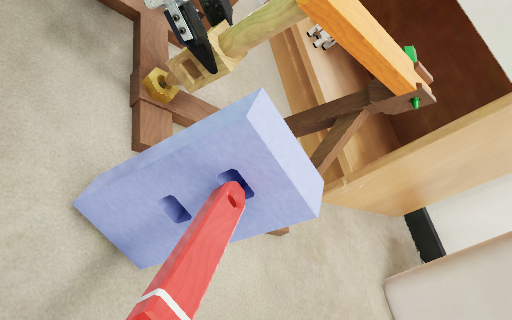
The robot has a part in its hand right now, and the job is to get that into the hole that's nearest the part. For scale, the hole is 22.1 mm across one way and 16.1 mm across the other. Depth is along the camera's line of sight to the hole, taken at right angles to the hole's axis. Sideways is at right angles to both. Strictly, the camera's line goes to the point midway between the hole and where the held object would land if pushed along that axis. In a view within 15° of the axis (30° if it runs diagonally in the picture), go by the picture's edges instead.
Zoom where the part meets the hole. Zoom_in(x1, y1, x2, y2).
zoom_in(150, 160, 310, 320)
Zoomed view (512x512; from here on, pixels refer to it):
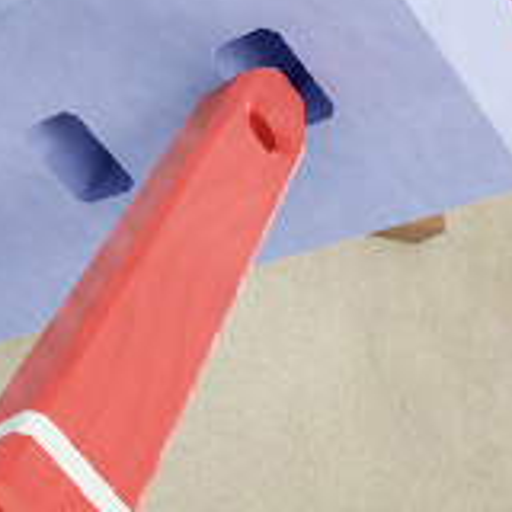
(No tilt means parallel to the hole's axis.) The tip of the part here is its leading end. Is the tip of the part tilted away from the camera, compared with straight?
Yes
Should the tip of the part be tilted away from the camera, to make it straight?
No
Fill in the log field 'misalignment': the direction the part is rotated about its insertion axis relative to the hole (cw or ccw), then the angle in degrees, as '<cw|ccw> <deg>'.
ccw 5.2
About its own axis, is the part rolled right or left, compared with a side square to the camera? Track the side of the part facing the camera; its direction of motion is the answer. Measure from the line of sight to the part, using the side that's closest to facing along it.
right
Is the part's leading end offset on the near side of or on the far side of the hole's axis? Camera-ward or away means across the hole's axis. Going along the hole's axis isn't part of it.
far side
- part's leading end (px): [268, 97]
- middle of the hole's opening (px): [271, 83]
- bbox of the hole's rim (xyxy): [202, 23, 340, 138]
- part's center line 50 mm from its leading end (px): [180, 254]
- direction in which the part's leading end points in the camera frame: [0.20, -0.37, 0.91]
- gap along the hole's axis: 1.7 mm
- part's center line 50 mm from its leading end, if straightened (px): [169, 311]
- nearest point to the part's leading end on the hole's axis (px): [269, 89]
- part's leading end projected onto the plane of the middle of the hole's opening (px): [271, 91]
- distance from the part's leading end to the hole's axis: 2.1 mm
